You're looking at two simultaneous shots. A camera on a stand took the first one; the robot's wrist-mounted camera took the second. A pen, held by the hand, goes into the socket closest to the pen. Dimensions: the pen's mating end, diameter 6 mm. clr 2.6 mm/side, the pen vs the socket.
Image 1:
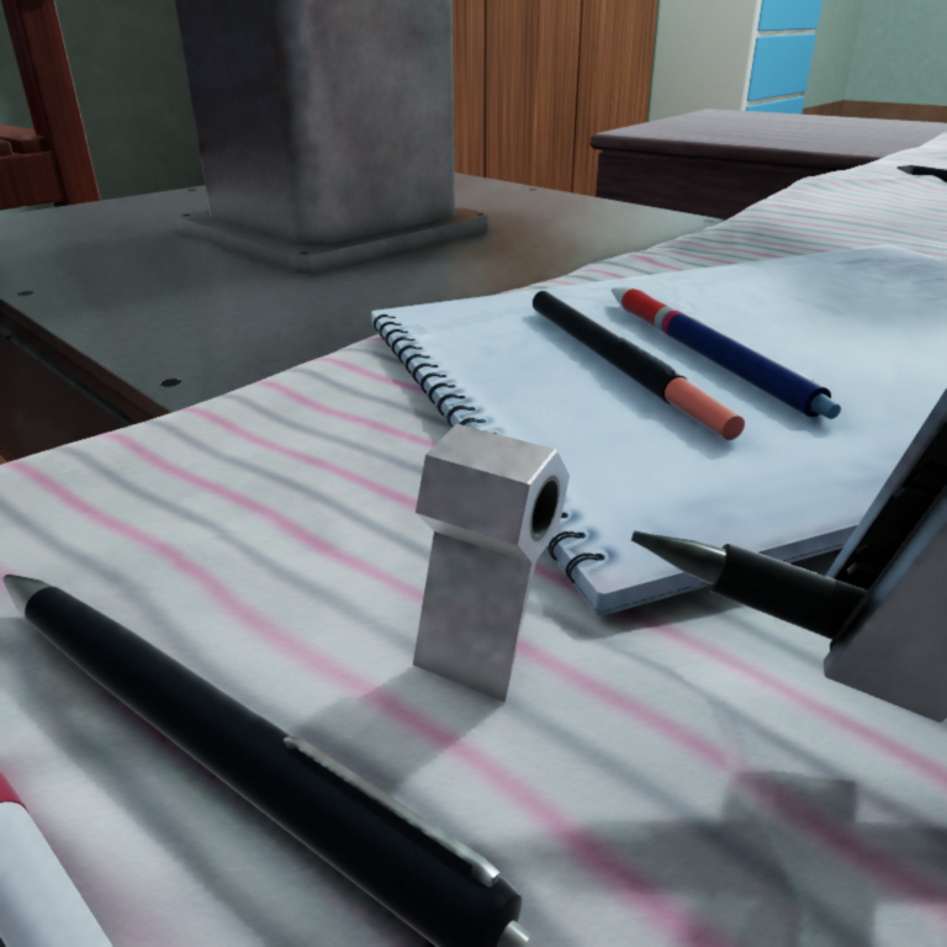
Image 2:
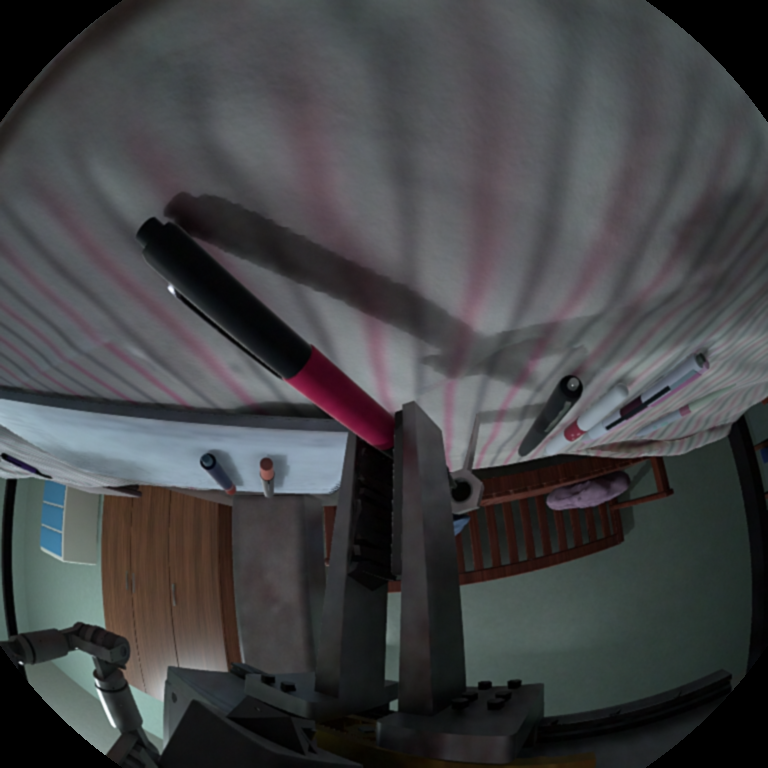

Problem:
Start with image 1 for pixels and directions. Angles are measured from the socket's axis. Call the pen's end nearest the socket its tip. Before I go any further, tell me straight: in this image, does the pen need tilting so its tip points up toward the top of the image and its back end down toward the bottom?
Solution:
No

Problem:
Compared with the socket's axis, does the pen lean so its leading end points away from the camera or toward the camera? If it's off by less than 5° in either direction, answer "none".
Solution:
Toward

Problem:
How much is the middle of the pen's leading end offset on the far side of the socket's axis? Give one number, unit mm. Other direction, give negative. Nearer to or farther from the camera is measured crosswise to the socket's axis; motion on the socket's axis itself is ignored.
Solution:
0.2
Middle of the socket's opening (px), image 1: [545, 508]
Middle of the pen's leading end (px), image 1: [632, 535]
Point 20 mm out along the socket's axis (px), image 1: [645, 538]
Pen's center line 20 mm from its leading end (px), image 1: [739, 574]
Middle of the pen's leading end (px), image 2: [454, 486]
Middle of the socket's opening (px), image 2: [459, 490]
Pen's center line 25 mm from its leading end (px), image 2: [428, 466]
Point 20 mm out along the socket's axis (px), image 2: [454, 486]
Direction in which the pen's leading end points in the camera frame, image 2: [0.56, 0.54, 0.63]
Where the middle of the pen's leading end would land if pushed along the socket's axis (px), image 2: [459, 489]
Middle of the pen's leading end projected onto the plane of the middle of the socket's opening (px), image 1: [545, 509]

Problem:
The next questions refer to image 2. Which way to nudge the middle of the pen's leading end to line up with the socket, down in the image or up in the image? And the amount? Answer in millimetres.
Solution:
0.3 mm down
